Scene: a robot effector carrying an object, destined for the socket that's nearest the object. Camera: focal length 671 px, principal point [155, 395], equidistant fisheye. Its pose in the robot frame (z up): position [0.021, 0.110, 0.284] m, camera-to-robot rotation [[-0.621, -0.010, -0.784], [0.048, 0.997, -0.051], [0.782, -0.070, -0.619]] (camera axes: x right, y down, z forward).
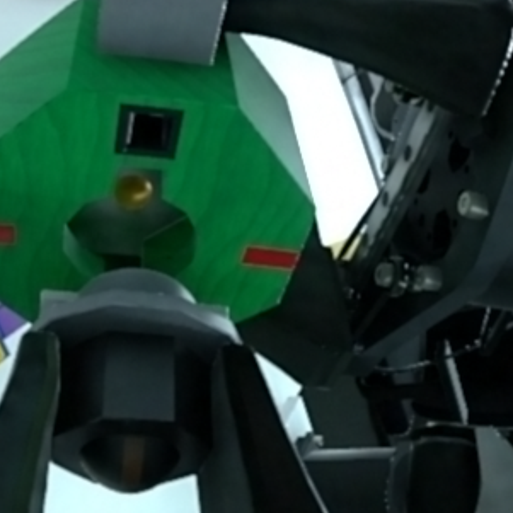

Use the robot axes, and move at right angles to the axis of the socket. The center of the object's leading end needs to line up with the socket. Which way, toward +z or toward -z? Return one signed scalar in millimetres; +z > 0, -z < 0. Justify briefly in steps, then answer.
Move to the right ≈ -0.9 mm, along [-0.65, 0.06, 0.76]
Move away from the viewer ≈ -8.0 mm, along [-0.64, 0.49, -0.59]
z: -0.9 × 0.76 + -8.0 × -0.59 = 4.0 mm
So: 4.0

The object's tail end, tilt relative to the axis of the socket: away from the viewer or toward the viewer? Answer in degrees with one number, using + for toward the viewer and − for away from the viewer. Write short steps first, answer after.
If it were straight, the object would be seen about 50° from end-on
It's seen about 52° from end-on
Its tail end leans 52 - 50 = 2° away from the viewer, so its leading end points toward the viewer
So: -2

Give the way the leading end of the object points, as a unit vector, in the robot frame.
[-0.39, -0.89, -0.25]

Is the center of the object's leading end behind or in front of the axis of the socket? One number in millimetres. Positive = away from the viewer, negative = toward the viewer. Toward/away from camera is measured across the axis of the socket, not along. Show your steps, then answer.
Leading end at [134, 304], socket at [131, 242]
Gap along the axis ≈ 8.6 mm
Pushed straight in, it lands at [134, 271]
Its miss has a component of 28.5 px away from the viewer
Scale that way ≈ 3.57 px/mm
Offset = 28.5 / 3.57 = 8.0 mm
So: 8.0

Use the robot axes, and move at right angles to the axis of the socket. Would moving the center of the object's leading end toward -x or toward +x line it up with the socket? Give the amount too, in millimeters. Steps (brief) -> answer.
Move to the right ≈ -0.9 mm, along [-0.65, 0.06, 0.76]
Move away from the viewer ≈ -8.0 mm, along [-0.64, 0.49, -0.59]
x: -0.9 × -0.65 + -8.0 × -0.64 = 5.7 mm
So: +x, 5.7 mm

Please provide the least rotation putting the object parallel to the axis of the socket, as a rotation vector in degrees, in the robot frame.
[2, 0, -1]

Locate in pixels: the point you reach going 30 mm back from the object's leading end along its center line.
[129, 446]

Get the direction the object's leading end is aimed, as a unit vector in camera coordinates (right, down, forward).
[0.01, -0.86, 0.50]

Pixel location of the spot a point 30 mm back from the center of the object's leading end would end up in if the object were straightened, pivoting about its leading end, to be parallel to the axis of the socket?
[132, 443]

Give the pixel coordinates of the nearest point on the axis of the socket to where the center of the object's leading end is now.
[130, 275]
